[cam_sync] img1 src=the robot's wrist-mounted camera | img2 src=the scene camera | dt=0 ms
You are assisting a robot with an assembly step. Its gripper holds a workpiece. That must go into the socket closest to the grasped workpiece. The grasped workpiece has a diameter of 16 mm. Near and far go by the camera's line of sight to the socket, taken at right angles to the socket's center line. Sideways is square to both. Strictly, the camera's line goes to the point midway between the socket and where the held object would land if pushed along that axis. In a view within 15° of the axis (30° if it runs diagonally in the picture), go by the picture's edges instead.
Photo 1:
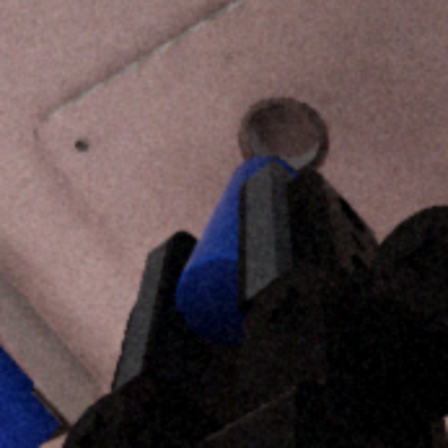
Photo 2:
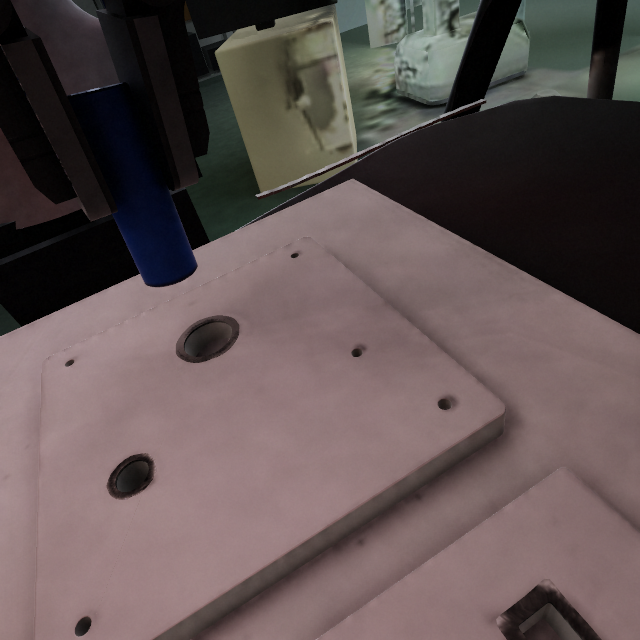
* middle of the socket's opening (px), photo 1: (283, 141)
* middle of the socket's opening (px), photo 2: (207, 338)
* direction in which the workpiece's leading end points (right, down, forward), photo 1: [0.10, -0.35, 0.93]
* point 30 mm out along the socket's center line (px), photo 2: (168, 265)
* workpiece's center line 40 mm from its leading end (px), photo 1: (236, 275)

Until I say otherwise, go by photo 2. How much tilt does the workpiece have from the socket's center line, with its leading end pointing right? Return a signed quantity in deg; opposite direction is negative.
-5.3
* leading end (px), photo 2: (171, 274)
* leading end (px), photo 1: (266, 190)

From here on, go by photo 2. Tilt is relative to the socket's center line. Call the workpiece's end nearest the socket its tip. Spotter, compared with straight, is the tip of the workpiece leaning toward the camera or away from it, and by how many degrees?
Toward the camera, 5.4°
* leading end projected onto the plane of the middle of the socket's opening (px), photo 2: (206, 337)
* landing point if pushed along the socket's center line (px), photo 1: (281, 140)
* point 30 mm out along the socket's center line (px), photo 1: (266, 198)

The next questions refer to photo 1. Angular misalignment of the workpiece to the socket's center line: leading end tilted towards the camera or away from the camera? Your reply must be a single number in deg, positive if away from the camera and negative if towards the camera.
7.5
